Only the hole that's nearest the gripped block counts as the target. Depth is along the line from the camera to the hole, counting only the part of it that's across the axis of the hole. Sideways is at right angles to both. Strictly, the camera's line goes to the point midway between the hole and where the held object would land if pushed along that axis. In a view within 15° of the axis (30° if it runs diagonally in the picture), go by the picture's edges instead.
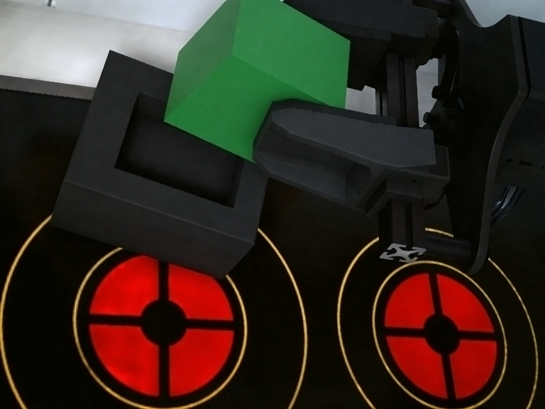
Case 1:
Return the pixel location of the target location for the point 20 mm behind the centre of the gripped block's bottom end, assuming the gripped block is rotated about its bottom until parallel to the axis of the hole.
[244, 75]
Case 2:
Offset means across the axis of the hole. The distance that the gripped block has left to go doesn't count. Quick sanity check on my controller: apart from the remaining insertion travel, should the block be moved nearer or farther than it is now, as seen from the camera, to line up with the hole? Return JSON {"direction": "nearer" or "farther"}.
{"direction": "nearer"}
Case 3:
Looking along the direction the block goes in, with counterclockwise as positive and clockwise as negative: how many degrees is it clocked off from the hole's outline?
3°
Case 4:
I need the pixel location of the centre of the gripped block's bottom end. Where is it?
[223, 110]
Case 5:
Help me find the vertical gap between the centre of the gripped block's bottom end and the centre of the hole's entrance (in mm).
23
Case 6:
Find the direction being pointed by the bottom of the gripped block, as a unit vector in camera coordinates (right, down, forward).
[-0.56, 0.37, 0.75]
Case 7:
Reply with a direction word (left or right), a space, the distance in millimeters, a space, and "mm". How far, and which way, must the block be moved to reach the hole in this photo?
left 4 mm
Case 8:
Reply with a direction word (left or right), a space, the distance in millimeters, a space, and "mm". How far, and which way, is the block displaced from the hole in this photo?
right 4 mm
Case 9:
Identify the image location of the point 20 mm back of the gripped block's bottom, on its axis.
[258, 79]
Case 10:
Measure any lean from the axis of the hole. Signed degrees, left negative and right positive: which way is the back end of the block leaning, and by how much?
+12°
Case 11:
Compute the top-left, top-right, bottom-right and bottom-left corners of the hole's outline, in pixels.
[138, 92], [250, 133], [233, 208], [114, 167]
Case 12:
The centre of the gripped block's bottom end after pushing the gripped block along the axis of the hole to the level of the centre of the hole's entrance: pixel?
[201, 146]
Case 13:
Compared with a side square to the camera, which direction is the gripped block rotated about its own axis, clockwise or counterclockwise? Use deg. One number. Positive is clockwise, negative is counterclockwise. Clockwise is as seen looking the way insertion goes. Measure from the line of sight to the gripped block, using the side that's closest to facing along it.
-30
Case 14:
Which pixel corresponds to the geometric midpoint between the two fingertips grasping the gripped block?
[265, 82]
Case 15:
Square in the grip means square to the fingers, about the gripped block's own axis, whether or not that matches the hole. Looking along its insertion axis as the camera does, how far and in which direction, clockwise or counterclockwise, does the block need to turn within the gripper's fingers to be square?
It needs to turn 4° counterclockwise in the fingers.
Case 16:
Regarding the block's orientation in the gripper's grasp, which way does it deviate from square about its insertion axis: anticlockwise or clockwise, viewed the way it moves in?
Clockwise
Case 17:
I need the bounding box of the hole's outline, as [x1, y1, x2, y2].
[114, 92, 250, 208]
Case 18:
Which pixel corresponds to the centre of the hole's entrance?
[185, 149]
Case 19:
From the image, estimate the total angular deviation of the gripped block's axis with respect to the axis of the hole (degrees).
13
